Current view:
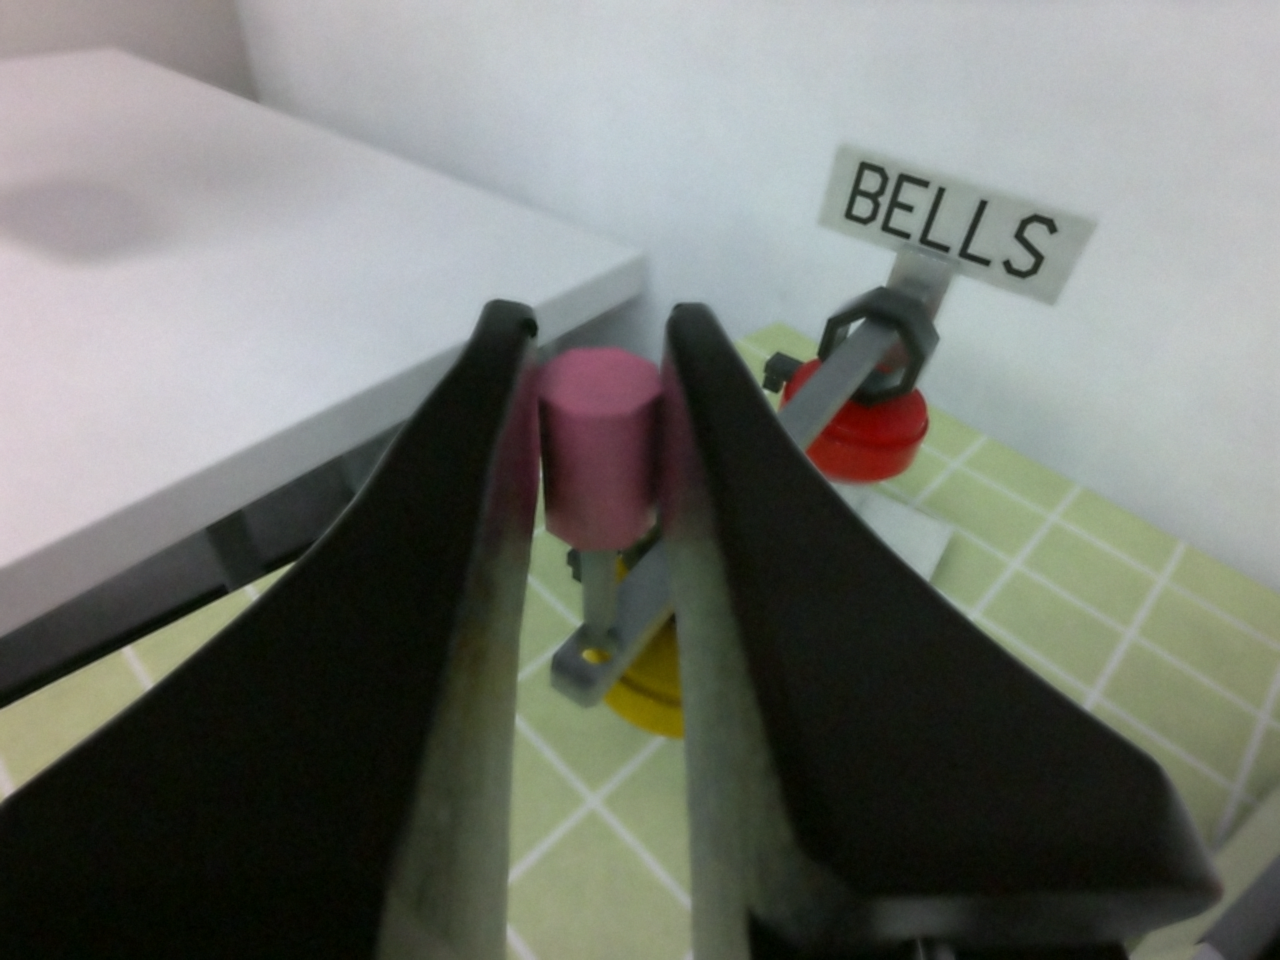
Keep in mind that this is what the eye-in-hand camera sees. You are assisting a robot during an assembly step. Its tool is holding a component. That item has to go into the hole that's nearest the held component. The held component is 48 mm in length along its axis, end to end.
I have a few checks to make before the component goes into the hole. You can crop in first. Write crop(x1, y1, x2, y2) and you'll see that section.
crop(470, 460, 700, 690)
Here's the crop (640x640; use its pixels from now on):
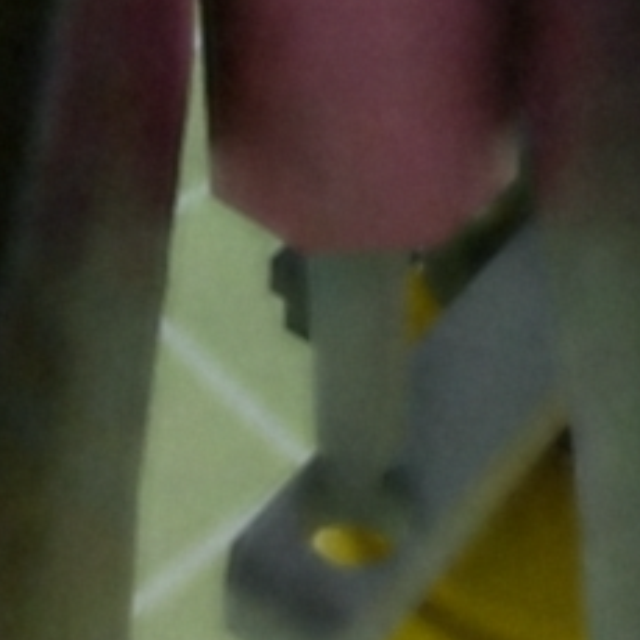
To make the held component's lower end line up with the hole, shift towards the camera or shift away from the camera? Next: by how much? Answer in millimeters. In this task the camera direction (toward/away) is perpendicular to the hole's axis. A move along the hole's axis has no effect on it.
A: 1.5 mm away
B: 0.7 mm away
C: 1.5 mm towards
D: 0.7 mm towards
D
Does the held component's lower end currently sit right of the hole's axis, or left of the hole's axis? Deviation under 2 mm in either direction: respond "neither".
neither
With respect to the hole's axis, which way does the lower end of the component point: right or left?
Right
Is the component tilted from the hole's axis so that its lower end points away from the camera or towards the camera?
Towards
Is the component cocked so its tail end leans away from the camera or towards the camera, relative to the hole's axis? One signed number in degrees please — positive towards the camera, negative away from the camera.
-3
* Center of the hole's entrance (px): [354, 511]
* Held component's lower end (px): [358, 481]
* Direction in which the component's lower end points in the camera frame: [-0.04, 0.77, 0.64]
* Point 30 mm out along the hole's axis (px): [390, 154]
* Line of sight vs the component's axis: 39°
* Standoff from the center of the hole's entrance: 2.0 mm
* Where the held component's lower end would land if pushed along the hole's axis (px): [356, 501]
